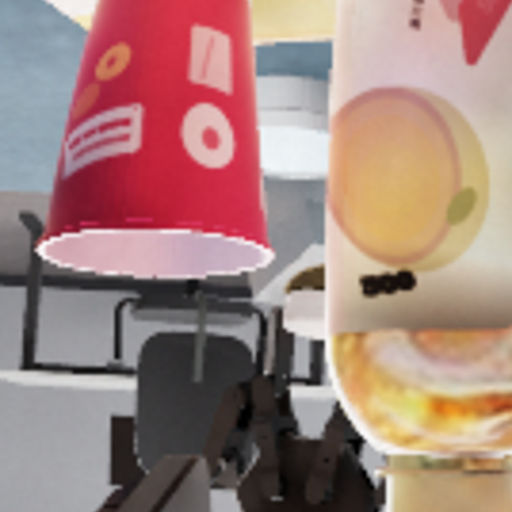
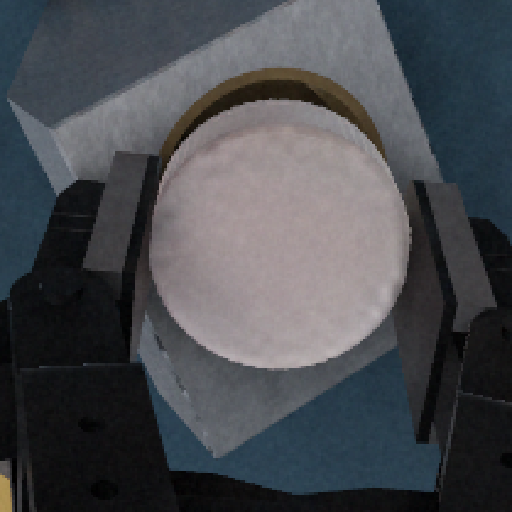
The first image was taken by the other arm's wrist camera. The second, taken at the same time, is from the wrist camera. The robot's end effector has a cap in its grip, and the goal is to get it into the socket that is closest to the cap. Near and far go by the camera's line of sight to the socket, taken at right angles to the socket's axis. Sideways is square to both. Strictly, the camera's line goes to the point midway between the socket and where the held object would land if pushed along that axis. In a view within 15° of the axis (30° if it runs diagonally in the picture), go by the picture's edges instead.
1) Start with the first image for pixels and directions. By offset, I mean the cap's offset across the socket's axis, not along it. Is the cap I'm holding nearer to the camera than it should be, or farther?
It's farther than it should be.
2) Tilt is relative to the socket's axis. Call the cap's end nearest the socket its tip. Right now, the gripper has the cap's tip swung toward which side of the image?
Right
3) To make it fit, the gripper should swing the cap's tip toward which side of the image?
Left
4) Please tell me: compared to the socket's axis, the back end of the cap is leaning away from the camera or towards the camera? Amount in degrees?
11.2° away
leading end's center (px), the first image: (320,301)
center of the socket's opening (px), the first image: (322,284)
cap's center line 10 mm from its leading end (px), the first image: (318,318)
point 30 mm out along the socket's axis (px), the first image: (332,330)
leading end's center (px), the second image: (276,216)
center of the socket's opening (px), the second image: (273,197)
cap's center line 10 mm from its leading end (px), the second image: (278,236)
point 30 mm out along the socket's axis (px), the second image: (357,245)
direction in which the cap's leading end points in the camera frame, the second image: [-0.01, -0.27, 0.96]
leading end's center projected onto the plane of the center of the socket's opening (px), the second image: (253,203)
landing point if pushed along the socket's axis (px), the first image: (317,287)
